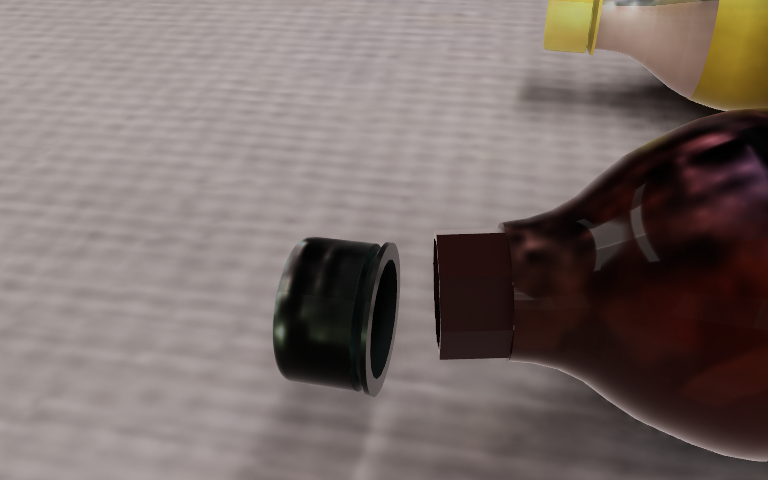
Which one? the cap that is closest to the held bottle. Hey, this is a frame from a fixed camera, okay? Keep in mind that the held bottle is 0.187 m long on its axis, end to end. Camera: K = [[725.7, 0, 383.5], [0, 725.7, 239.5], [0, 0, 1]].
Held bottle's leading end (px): (436, 293)
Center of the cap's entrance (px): (384, 318)
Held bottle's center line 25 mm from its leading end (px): (574, 288)
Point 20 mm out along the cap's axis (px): (488, 331)
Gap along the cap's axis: 0.0101 m
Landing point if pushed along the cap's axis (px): (381, 286)
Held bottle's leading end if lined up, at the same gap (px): (436, 325)

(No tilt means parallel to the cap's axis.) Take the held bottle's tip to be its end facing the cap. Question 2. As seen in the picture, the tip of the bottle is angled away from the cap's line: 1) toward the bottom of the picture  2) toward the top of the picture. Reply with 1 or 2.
1

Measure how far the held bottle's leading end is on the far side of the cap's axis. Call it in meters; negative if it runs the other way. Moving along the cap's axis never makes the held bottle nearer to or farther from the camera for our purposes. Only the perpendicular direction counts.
-0.0065

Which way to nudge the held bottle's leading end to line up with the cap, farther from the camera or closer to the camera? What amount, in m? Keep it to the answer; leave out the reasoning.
0.0065 m farther

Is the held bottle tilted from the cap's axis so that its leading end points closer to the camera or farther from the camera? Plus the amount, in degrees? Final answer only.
9.1° closer

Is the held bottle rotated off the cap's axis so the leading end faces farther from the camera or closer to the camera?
Closer
